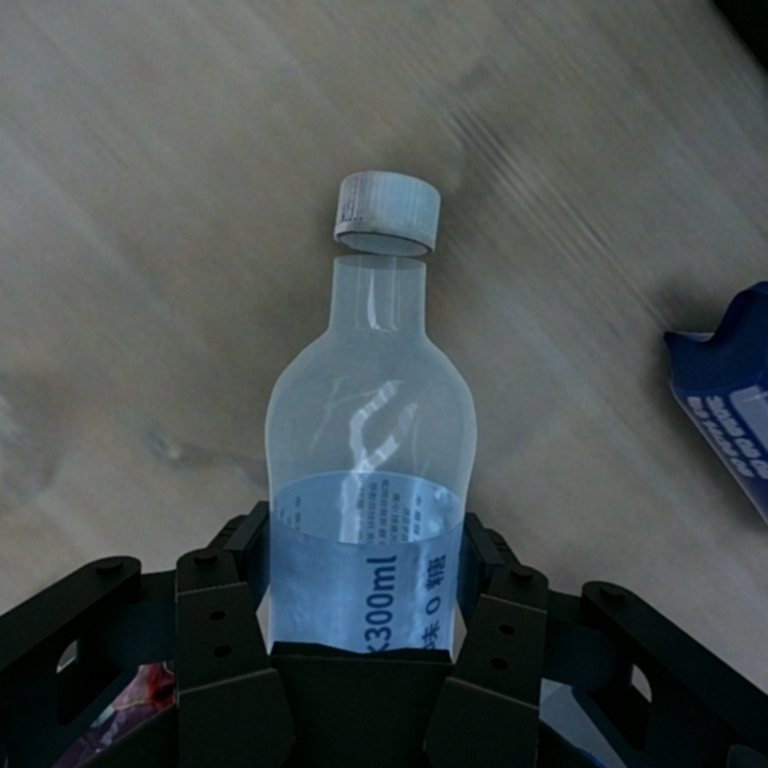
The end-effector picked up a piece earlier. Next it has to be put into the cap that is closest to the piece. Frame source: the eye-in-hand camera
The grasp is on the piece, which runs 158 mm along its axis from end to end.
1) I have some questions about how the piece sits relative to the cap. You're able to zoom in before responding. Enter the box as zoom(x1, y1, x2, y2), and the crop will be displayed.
zoom(170, 210, 600, 640)
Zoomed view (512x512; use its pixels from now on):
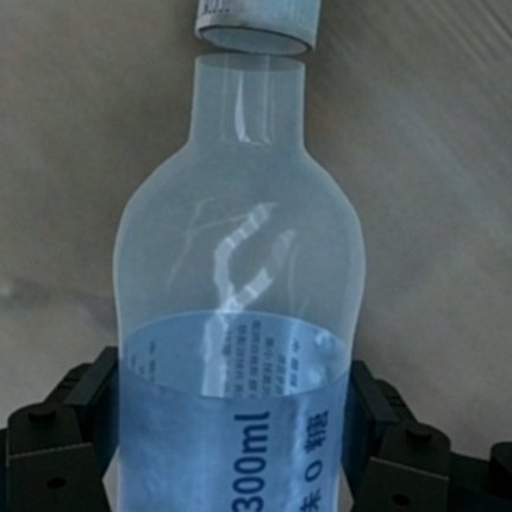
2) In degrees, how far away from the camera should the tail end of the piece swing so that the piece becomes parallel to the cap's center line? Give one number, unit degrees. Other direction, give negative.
-0.7
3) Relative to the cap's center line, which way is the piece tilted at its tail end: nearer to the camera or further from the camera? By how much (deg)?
further, 0.7 degrees
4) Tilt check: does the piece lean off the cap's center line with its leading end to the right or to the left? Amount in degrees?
left, 4.6 degrees
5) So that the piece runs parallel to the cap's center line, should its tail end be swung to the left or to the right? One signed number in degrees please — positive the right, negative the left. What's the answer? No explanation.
-4.6
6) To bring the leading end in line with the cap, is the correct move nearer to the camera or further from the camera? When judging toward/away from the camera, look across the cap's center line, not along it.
further
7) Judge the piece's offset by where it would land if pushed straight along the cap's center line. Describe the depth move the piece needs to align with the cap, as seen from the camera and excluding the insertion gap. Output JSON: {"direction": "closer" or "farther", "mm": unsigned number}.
{"direction": "farther", "mm": 15.5}
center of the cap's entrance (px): x=254, y=42
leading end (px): x=250, y=62
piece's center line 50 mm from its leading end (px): x=239, y=271
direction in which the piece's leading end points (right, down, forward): [0.05, -0.99, -0.11]
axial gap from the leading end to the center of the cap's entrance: 8.0 mm
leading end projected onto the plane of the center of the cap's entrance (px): x=254, y=28
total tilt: 4.6 degrees
